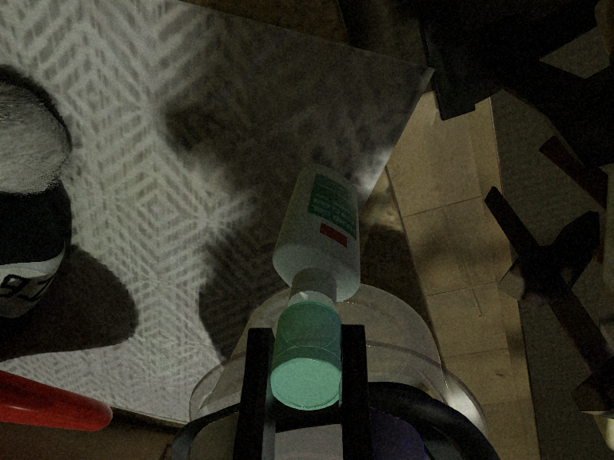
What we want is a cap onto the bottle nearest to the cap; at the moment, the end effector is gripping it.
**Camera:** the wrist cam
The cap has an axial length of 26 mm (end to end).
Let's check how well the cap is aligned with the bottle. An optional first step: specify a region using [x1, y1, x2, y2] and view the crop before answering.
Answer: [250, 270, 400, 420]
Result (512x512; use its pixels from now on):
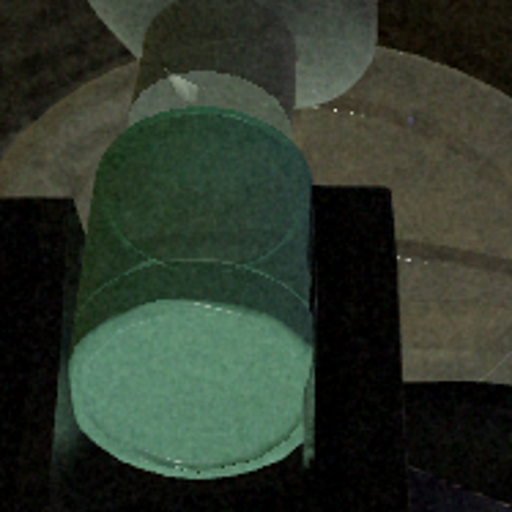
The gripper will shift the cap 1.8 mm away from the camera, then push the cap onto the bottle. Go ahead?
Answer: Not yet. That move goes the wrong way. Swing the cap's rear end 3.3° left and 5.4° away from the camera, pivoting on its leading end. Move the cap 1.8 mm towards the camera. Then guide it straight on.
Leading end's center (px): x=204, y=190
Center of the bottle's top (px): x=209, y=133
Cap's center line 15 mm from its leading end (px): x=199, y=301
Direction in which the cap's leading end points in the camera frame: [0.03, -0.46, 0.89]
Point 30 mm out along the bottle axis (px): x=178, y=379
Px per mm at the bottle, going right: 9.5
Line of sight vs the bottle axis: 44.7°
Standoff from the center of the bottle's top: 6.4 mm
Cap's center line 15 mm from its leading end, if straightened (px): x=188, y=311
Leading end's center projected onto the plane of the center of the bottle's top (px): x=209, y=145
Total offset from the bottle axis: 1.8 mm
